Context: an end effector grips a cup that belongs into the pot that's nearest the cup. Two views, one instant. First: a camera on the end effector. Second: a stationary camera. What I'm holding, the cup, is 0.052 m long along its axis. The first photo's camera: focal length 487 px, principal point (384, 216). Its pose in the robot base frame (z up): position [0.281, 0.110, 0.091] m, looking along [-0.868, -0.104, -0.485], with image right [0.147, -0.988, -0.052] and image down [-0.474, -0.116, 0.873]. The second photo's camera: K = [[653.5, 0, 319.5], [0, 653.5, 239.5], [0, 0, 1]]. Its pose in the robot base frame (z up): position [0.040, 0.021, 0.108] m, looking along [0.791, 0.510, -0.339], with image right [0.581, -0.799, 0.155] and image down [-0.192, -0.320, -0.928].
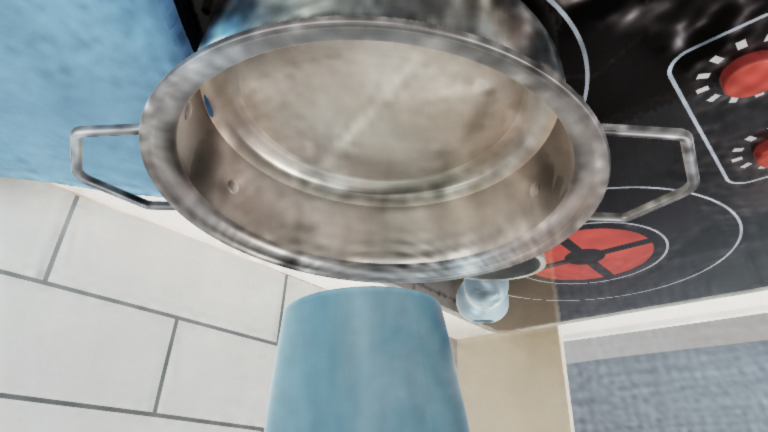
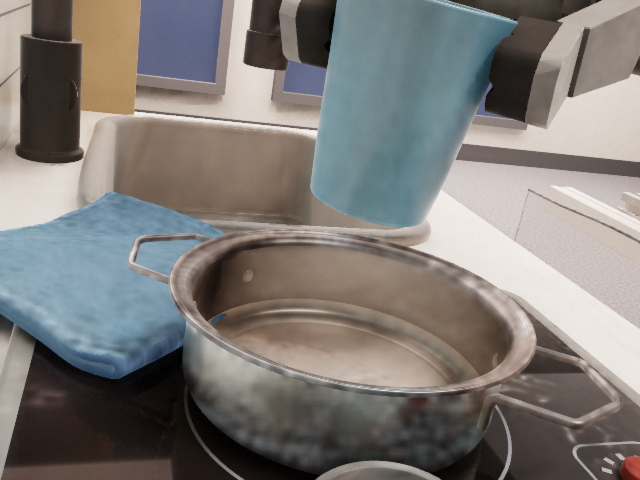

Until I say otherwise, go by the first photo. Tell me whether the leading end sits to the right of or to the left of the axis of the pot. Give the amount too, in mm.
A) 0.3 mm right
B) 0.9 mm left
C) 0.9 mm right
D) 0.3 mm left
C

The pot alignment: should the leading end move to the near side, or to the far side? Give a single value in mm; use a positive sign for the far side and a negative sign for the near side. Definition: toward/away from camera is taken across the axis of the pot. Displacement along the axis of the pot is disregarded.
-0.6

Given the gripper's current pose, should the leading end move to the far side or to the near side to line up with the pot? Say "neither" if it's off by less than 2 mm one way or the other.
neither

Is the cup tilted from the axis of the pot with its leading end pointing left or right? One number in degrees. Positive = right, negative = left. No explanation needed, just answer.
-6

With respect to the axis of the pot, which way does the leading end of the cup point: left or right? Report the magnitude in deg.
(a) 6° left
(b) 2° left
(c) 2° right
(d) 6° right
a
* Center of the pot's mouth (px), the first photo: (367, 198)
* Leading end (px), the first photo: (362, 313)
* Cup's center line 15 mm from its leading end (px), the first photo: (365, 390)
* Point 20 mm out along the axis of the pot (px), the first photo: (360, 280)
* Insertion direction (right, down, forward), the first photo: [0.05, -0.87, 0.49]
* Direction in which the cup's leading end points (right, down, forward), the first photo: [-0.06, -0.88, 0.48]
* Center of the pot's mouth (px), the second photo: (349, 290)
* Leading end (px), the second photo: (368, 201)
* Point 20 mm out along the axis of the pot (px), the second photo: (361, 223)
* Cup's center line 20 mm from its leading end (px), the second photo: (390, 128)
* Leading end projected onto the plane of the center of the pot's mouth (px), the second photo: (351, 292)
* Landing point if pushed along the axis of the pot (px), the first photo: (371, 200)

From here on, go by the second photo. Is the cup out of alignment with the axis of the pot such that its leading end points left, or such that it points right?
Left
